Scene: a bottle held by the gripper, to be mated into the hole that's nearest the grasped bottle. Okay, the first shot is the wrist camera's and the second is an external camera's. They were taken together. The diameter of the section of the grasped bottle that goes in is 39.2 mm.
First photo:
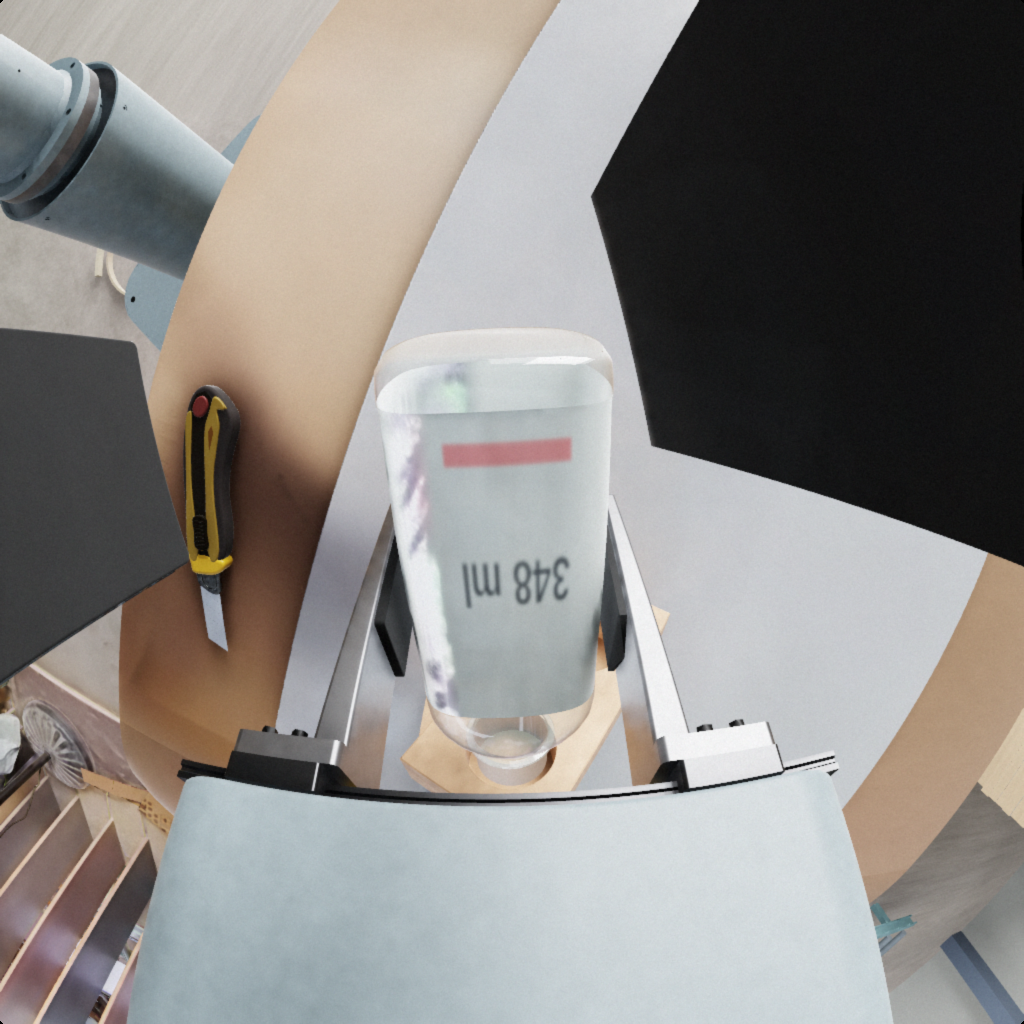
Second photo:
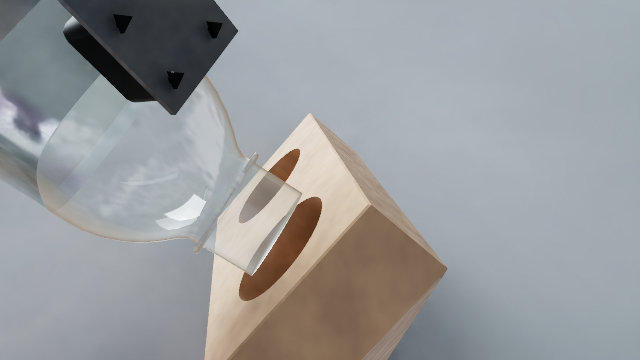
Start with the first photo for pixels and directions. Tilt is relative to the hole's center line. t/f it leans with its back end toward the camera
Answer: false
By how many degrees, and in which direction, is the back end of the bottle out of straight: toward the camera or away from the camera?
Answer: 14.3°, away from the camera
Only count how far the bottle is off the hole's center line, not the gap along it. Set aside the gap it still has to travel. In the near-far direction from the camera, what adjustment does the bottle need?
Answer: Move it farther from the camera.
